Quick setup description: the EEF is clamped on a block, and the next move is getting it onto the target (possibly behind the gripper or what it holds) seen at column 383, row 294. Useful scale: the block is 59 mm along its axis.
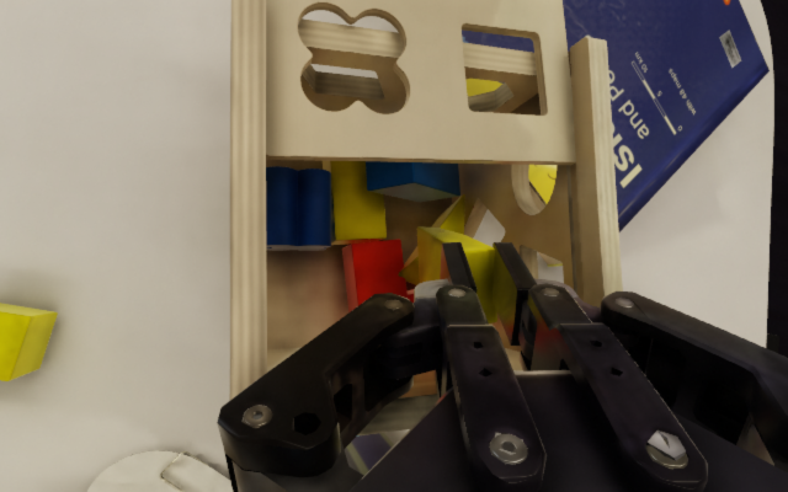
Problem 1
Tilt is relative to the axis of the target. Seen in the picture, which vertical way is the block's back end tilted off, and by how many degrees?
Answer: Down, 16°

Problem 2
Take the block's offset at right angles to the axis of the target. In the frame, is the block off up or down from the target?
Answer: up

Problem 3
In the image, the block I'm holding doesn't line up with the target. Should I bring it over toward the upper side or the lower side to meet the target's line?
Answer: lower

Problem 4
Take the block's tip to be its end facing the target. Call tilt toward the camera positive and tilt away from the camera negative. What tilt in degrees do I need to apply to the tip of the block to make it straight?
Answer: +4°

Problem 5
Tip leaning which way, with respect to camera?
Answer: Away from the camera.

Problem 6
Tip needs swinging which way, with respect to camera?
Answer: Toward the camera.

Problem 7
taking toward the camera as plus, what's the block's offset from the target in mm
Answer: -18.5 mm

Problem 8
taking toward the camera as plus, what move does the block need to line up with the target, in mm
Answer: +18.5 mm

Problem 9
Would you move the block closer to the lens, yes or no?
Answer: Yes
